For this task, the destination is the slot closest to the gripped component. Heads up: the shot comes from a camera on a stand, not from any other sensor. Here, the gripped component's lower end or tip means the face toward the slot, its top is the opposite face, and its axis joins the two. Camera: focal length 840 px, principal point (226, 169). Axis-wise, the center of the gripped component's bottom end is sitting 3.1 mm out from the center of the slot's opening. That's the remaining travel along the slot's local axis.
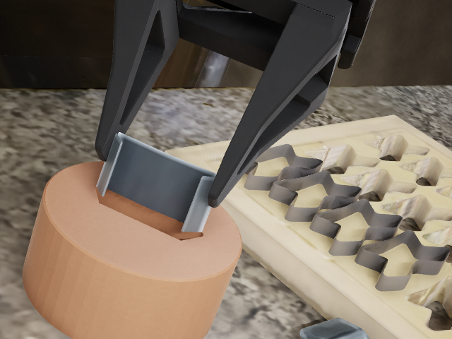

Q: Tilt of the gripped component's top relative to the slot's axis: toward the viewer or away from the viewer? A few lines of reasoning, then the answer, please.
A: Lower end at (146, 210)
20 mm back along its center line: (163, 164)
If it were straight, that would be at (160, 167)
The difference has a component of 4.8 px away from the viewer
At about 1.19 px/mm, that's 4.8 / 1.19 = 4.0 mm
Its top leans asin(4.0 / 20) = 12° that way, so its lower end points toward the viewer
Answer: away
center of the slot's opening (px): (145, 215)
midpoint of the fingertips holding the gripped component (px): (155, 178)
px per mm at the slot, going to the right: 2.5
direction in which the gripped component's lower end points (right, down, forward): [-0.35, 0.90, 0.25]
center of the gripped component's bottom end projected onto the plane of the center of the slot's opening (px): (144, 216)
